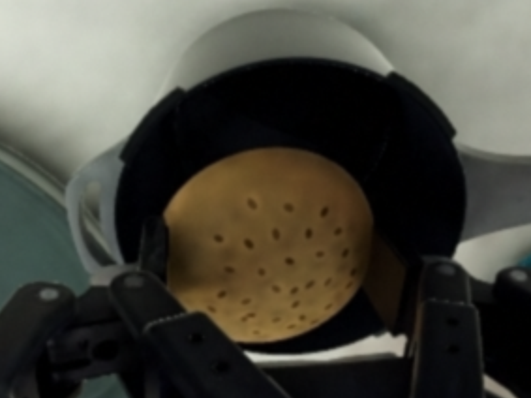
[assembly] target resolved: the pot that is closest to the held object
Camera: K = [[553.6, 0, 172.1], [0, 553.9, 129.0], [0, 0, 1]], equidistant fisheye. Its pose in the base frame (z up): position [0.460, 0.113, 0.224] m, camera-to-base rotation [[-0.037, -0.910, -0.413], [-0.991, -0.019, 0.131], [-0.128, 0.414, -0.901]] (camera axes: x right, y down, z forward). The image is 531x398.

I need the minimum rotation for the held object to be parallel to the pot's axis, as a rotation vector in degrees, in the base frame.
[-6, 1, 0]

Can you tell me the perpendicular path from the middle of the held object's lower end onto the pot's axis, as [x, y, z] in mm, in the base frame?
[1.7, -9.0, 0.0]

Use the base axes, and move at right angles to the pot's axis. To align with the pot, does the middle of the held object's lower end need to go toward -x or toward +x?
+x

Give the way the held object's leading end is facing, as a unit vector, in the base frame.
[0.01, 0.10, -1.00]

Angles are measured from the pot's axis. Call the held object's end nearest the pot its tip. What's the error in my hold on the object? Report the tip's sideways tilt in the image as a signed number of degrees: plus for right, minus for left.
-6°

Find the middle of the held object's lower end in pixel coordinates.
(264, 243)

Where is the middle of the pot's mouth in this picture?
(293, 232)

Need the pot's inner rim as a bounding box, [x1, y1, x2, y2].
[119, 63, 462, 350]

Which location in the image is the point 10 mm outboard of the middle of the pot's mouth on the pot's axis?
(294, 251)

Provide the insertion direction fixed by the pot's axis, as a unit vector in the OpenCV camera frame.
[0.13, -0.41, 0.90]

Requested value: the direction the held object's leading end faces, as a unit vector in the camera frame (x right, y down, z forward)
[0.03, -0.42, 0.91]

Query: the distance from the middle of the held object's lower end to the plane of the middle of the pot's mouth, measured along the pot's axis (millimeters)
4.0

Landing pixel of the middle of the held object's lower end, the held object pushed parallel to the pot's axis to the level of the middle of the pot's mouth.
(264, 236)

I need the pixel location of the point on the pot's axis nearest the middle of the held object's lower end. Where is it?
(293, 239)

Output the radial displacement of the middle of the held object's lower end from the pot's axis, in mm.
9.1

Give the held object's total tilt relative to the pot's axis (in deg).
6
